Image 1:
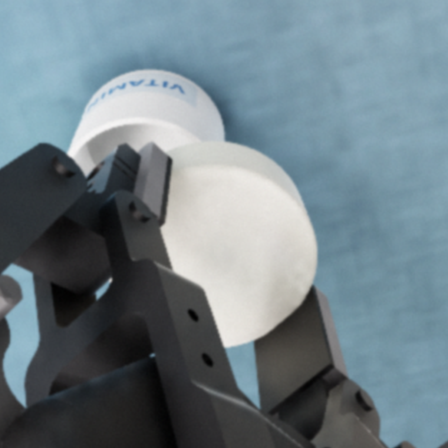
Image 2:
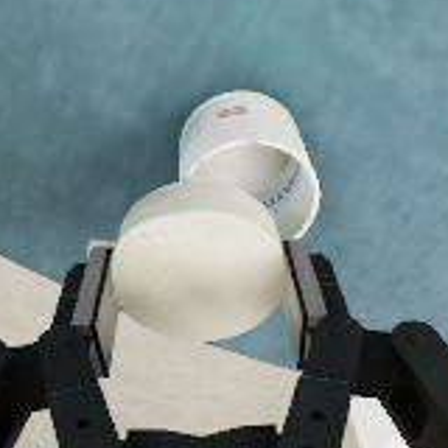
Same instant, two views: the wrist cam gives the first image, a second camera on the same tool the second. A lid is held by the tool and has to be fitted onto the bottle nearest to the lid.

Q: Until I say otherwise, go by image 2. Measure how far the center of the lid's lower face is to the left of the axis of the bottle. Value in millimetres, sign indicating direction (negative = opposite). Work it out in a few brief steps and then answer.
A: Leading end at [198, 247], bottle at [249, 202]
Gap along the axis ≈ 9.8 mm
Pushed straight on, it lands at [198, 230]
Its miss has a component of 53.6 px to the left
Scale that way ≈ 2.92 px/mm
Offset = 53.6 / 2.92 = 18.4 mm
So: +18.4
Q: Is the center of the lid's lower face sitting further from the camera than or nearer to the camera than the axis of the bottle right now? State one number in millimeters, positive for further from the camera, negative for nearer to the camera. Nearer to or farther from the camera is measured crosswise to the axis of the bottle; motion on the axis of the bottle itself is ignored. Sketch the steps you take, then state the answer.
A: Image 2: leading end at [198, 247], bottle at [249, 202]
Image 1: leading end at [211, 227], bottle at [142, 195]
Let g be the gap along the axis, d the offset away from image 2's camera, and s the offset to the right in image 2
s ≈ -18.4 mm
In image 2 it looks 12.0 mm out along the axis: 0.54 g + 0.84 d + 0.08 s = 12.0
In image 1 it looks 5.6 mm out along the axis: 0.46 g - 0.76 d - 0.46 s = 5.6
Solving: g = 9.8 mm, d = 9.7 mm
So: +9.7
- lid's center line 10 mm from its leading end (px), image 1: [212, 245]
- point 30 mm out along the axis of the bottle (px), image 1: [132, 249]
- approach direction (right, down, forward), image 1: [-0.05, -0.38, 0.92]
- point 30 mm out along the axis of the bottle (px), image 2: [259, 256]
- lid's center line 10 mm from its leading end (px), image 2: [198, 266]
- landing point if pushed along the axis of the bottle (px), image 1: [211, 211]
